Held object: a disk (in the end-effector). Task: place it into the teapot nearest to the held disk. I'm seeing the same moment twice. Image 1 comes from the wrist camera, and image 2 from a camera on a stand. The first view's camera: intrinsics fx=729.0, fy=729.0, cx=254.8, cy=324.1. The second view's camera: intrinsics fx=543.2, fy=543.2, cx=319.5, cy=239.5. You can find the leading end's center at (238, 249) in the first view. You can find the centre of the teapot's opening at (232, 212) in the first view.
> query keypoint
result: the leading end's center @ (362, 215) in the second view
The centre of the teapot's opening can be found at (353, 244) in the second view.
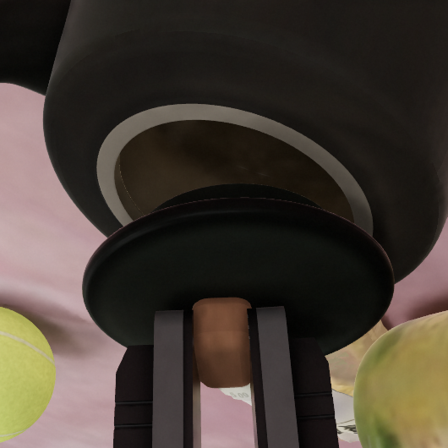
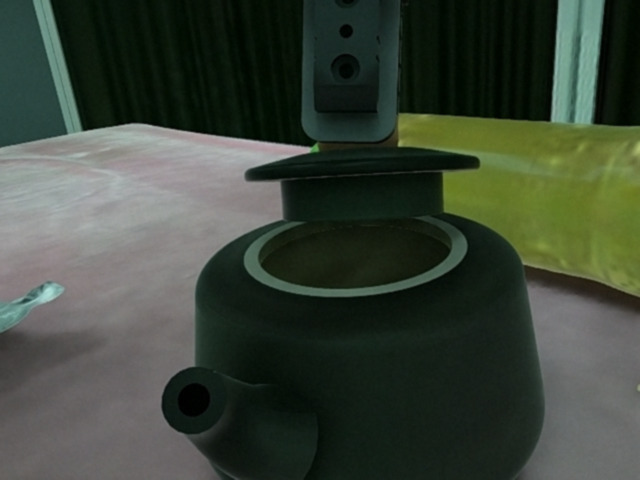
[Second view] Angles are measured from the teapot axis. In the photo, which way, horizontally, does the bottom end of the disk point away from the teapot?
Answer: Left

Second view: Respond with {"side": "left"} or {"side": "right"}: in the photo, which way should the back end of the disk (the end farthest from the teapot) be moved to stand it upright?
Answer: {"side": "left"}

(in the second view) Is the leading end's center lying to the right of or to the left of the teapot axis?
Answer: right

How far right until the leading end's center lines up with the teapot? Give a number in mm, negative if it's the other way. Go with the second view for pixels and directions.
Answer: -2.9

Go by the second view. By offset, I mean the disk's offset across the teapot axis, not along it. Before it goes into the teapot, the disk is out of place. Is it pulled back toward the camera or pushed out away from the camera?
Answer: Pushed out

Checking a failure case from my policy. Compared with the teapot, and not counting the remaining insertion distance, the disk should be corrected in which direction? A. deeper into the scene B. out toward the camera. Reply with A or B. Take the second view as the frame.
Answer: B

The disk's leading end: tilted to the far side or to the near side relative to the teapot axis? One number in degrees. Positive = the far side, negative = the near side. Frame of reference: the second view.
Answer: -16

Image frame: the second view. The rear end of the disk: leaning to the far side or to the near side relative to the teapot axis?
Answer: far side
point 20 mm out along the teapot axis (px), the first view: (205, 293)
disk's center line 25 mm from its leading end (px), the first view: (240, 359)
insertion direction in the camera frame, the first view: [0.24, -0.85, 0.47]
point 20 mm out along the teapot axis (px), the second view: (347, 171)
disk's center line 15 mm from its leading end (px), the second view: (359, 158)
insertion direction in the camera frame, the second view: [0.09, 0.93, 0.36]
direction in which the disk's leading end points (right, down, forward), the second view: [0.05, 0.99, 0.10]
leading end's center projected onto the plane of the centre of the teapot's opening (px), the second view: (364, 240)
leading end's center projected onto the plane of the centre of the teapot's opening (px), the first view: (246, 223)

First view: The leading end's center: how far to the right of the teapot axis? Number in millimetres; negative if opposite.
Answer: +3.4

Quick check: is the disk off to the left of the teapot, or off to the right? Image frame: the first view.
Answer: It's off to the right.
